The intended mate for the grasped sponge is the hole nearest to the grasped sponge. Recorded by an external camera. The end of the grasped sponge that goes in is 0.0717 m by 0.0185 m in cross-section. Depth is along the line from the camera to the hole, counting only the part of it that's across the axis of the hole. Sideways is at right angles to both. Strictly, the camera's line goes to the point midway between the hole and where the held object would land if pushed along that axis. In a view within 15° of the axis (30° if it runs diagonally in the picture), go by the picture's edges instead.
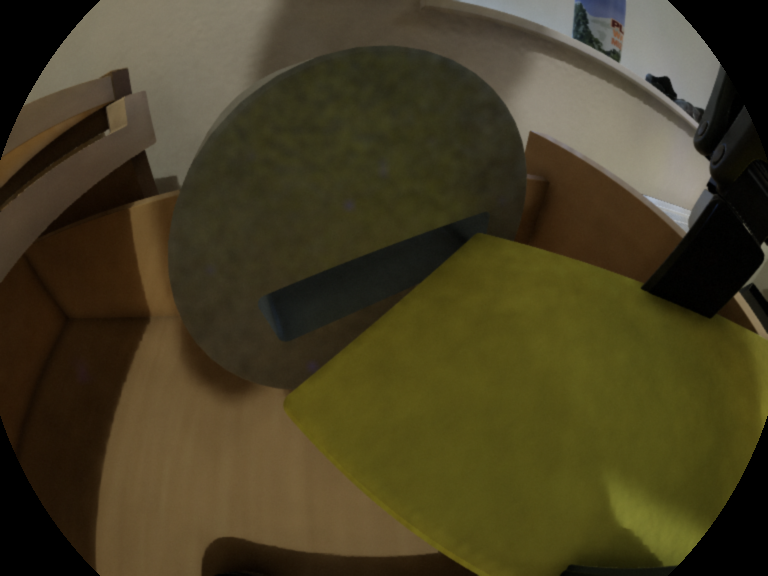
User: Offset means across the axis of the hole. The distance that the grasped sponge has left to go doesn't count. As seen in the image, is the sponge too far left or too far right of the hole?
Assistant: Too far left
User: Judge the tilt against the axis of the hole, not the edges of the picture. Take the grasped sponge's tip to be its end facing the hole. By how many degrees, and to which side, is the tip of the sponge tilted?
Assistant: 23° to the left
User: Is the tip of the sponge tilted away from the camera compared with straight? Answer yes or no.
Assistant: yes
